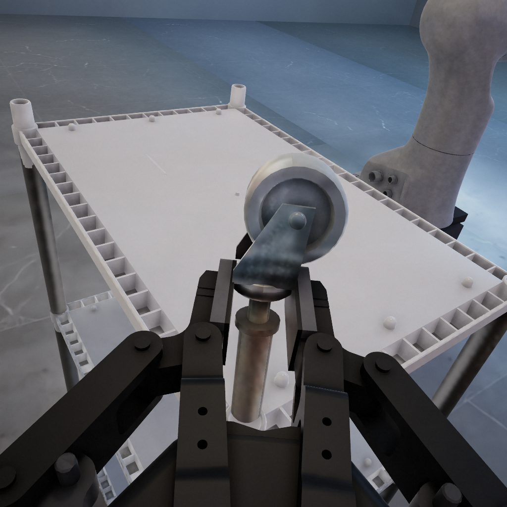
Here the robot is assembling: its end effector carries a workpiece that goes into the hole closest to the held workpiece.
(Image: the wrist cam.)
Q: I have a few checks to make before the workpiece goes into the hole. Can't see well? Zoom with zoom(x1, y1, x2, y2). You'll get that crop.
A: zoom(170, 330, 300, 460)
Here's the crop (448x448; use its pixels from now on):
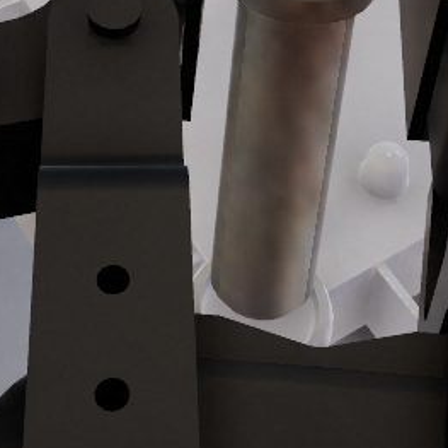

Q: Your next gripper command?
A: Swing the workpiece's top 13.7 deg closer to the camera, pivoting on its lower end. Then guide it straight in.
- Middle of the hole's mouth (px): [259, 305]
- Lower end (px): [260, 293]
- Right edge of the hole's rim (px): [316, 318]
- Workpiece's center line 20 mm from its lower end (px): [281, 172]
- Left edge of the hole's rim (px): [203, 292]
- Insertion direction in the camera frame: [-0.13, 0.79, 0.59]
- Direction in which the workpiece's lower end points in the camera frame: [-0.14, 0.91, 0.38]
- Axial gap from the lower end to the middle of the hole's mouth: 2.2 mm
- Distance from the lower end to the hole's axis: 0.4 mm
